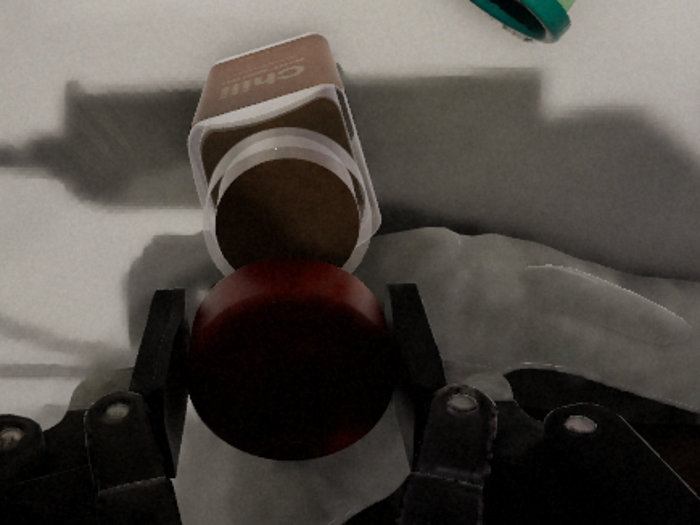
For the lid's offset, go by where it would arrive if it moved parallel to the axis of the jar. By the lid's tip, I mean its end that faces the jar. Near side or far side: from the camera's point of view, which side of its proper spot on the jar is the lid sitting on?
Far side

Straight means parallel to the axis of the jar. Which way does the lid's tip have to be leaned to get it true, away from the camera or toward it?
Away

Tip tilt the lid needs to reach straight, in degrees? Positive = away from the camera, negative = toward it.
+4°
